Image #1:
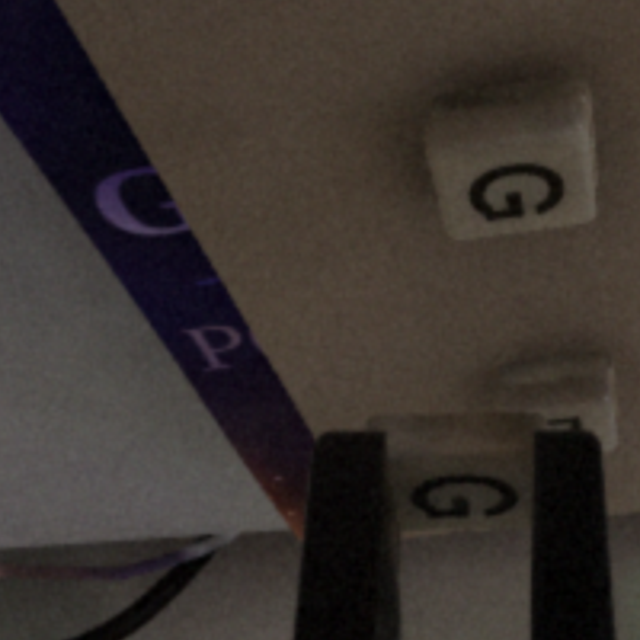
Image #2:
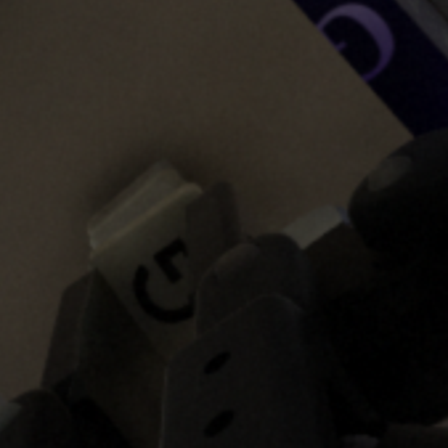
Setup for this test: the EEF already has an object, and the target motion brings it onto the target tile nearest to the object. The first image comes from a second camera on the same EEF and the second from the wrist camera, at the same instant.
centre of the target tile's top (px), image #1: [514, 189]
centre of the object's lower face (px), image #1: [460, 454]
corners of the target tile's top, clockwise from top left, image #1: [422, 150], [589, 127], [598, 225], [449, 245]
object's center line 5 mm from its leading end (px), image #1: [459, 496]
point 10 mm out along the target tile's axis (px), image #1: [521, 256]
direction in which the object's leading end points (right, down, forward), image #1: [0.00, -0.82, 0.57]
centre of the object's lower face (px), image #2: [177, 269]
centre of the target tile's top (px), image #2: [162, 248]
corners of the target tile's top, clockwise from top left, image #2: [84, 241], [167, 170], [241, 255], [157, 325]
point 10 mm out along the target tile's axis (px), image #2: [158, 269]
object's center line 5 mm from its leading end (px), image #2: [178, 282]
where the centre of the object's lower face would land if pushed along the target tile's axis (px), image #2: [187, 198]
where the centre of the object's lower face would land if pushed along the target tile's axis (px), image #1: [445, 217]
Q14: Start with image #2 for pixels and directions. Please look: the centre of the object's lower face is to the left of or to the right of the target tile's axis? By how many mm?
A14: right, 2.9 mm
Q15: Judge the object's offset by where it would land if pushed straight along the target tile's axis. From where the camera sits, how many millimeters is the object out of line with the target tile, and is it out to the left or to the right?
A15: 2.9 mm, to the right
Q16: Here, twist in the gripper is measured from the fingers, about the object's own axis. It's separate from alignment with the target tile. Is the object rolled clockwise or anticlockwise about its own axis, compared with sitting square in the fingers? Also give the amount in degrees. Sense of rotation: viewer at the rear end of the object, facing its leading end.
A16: 0°
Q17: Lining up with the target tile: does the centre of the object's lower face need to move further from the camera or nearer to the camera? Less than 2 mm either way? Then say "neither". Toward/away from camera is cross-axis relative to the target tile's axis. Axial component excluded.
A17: further
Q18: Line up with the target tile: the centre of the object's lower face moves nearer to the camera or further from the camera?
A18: further
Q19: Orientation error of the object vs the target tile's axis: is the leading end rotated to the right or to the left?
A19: left
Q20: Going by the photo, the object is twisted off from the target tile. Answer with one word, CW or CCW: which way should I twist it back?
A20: CCW
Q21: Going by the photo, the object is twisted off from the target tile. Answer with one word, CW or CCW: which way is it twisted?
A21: CW
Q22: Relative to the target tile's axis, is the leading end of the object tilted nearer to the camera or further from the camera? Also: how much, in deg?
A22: further, 1°
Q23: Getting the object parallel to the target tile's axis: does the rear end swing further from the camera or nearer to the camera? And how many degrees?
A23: further, 1°
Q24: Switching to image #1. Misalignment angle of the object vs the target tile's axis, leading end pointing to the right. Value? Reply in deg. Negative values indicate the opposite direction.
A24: 4
